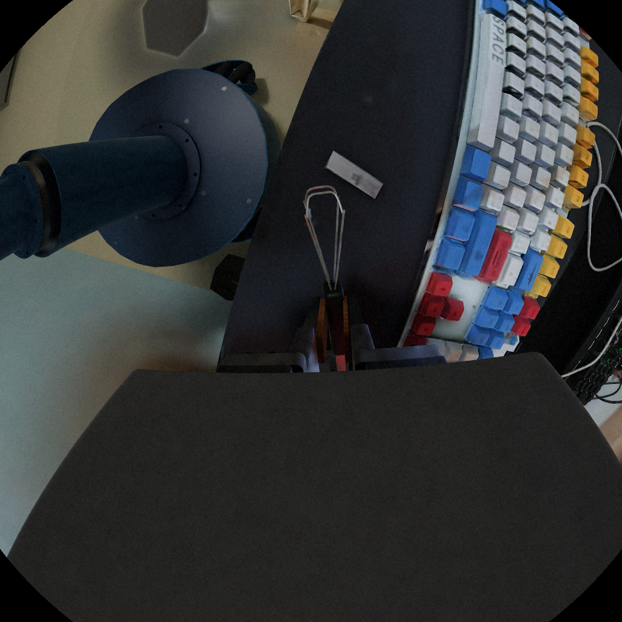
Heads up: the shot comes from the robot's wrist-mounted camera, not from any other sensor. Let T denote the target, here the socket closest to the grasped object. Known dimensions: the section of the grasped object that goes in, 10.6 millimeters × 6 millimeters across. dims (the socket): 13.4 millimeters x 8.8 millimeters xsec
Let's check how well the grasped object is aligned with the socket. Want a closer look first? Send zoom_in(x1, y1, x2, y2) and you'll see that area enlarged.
zoom_in(290, 300, 390, 400)
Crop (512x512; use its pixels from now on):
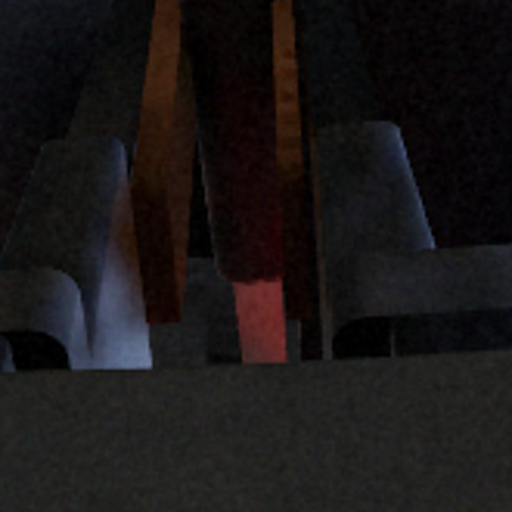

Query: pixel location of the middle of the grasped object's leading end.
x=262, y=355

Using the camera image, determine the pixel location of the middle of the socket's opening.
x=236, y=354

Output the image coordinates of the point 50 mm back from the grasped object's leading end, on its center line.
x=240, y=132

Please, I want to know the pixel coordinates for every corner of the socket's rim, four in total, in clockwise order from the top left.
x=206, y=314, x=265, y=317, x=267, y=395, x=206, y=392

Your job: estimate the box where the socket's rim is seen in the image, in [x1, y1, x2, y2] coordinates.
[206, 314, 267, 395]

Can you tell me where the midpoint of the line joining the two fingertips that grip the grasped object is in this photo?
x=233, y=46

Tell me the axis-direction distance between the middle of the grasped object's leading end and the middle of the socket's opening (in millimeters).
2.4 mm

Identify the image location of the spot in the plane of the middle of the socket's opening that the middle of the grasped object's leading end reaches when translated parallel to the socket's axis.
x=259, y=364

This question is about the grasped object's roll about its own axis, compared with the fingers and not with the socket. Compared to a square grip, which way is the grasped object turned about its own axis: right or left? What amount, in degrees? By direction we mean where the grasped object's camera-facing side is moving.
Right, 5.9 deg

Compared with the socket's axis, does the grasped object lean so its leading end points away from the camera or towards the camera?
Away

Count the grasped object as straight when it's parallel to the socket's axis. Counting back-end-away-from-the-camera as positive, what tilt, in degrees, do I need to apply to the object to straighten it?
4.1 degrees

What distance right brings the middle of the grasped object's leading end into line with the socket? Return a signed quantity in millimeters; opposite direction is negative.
-3.7

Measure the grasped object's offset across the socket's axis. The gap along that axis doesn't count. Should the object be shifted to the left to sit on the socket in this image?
Yes

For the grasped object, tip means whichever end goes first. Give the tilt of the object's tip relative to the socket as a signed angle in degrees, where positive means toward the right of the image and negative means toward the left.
+11.5°

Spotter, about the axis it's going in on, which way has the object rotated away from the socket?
Counterclockwise

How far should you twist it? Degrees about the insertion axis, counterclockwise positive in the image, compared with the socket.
-5.5
